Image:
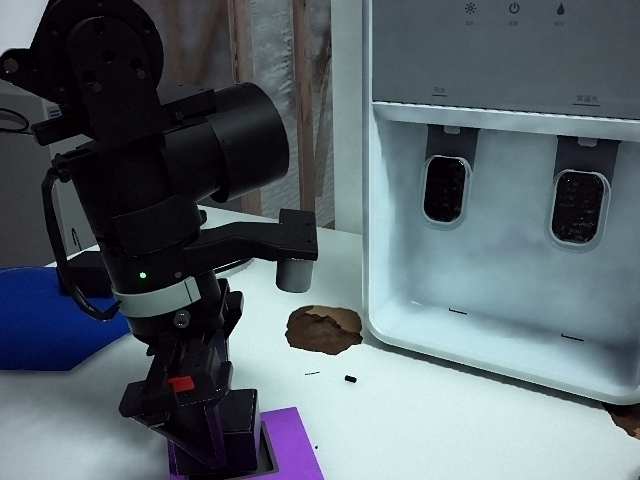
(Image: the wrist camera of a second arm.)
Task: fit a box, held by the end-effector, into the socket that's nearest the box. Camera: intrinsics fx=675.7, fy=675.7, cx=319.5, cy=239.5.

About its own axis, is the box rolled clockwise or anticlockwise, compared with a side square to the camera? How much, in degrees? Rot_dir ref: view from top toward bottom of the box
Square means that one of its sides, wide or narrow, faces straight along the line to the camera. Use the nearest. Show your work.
Across its bottom, its midline runs from (183, 452) to (259, 447)
Square to the camera, that would run from (182, 456) to (259, 442)
So it's rolled about 10° clockwise
=> clockwise, 10°
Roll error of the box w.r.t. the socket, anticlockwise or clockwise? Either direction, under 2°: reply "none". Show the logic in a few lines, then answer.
Across its bottom, its midline runs from (183, 452) to (259, 447)
Matched to the socket, that would run from (182, 457) to (258, 441)
So it's rolled about 12° clockwise
=> clockwise
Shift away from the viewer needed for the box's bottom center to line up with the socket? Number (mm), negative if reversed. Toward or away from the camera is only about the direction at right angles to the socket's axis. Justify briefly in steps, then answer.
Bottom at (221, 449), socket at (227, 452)
Gap along the axis ≈ 2.3 mm
Pushed straight in, it lands at (221, 452)
Its miss has a component of 1.0 px away from the viewer
Scale that way ≈ 0.97 px/mm
Offset = 1.0 / 0.97 = 1.0 mm
=> -1.0
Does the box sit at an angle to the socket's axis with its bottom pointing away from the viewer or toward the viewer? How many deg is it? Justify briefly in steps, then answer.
Bottom at (221, 449)
10 mm back along its center line: (219, 437)
If it were straight, that would be at (220, 436)
The difference has a component of 0.0 px toward the viewer
At about 0.95 px/mm, that's 0.0 / 0.95 = 0.0 mm
Its top leans asin(0.0 / 10) = 0° that way
=> 0°
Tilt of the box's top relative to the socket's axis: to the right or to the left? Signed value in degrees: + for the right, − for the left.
-1
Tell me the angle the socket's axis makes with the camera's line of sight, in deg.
52°
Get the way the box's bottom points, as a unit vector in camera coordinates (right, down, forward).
[0.05, 0.93, 0.36]
